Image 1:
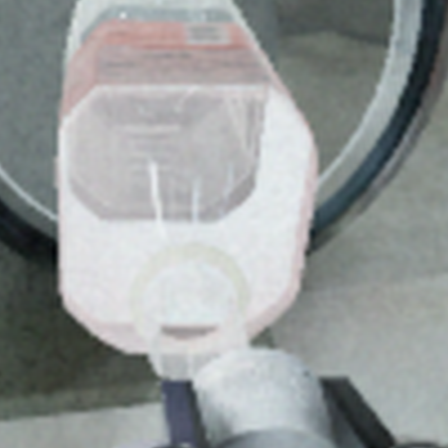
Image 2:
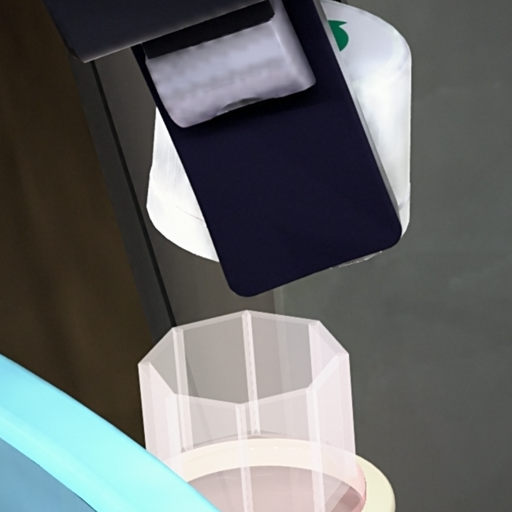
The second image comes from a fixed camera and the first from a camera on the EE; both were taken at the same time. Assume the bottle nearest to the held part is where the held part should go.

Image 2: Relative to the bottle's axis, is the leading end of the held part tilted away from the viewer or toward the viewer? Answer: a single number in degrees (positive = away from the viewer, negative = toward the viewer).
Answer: 0
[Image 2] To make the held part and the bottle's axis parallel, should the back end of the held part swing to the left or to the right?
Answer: Left
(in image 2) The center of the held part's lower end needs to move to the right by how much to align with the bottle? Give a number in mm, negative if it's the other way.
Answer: -6
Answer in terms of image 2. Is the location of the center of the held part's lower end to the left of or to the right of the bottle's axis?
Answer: Right
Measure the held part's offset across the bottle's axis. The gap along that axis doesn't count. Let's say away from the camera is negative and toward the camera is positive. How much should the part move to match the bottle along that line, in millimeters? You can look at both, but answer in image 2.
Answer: +11 mm
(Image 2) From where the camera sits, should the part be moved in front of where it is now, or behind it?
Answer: in front
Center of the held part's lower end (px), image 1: x=250, y=397
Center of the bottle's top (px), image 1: x=197, y=346
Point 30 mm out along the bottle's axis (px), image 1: x=209, y=428
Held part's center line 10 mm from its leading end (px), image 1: x=256, y=429
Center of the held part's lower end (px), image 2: x=277, y=216
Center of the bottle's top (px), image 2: x=243, y=358
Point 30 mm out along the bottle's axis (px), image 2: x=223, y=133
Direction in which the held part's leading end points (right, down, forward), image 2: [-0.04, 0.89, 0.45]
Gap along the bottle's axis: 13 mm
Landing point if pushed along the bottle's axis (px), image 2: x=285, y=311
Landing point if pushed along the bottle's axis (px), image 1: x=242, y=364
